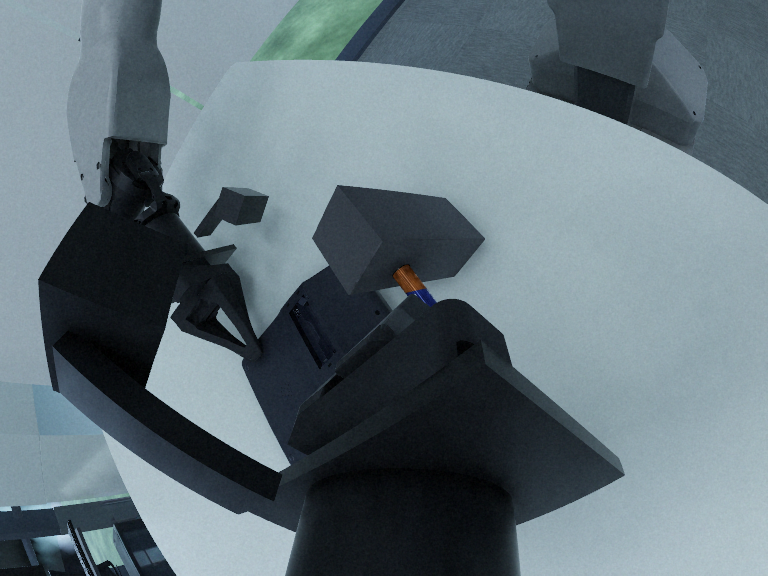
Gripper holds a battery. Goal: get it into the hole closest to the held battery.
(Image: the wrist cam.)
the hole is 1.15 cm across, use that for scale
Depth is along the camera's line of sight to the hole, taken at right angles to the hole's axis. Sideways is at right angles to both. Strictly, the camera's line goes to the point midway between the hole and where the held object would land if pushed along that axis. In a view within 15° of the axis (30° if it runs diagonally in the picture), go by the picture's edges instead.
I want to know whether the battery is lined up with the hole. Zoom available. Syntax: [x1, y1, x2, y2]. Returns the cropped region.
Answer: [340, 230, 440, 330]
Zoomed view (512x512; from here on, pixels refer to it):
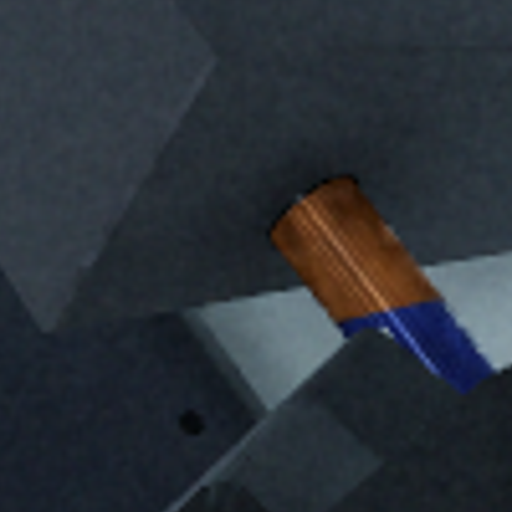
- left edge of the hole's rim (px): [270, 247]
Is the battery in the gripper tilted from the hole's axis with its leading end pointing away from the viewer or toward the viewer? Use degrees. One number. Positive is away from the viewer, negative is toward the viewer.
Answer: -10
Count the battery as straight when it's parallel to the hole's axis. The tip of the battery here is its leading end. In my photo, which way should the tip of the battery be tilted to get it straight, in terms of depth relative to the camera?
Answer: Away from the camera
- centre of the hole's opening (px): [313, 213]
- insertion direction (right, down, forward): [-0.53, -0.74, 0.42]
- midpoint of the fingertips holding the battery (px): [398, 403]
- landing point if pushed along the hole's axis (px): [301, 195]
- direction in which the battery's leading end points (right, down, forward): [-0.58, -0.78, 0.24]
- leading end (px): [303, 199]
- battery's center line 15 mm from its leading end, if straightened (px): [388, 308]
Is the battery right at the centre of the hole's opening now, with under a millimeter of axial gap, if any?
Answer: yes
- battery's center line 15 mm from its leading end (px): [392, 314]
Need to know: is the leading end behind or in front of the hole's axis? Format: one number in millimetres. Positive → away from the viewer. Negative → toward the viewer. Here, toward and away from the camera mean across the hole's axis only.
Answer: -5.3
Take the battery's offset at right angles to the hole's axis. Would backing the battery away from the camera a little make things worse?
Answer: No
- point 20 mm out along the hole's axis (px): [424, 357]
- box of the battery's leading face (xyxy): [262, 166, 344, 231]
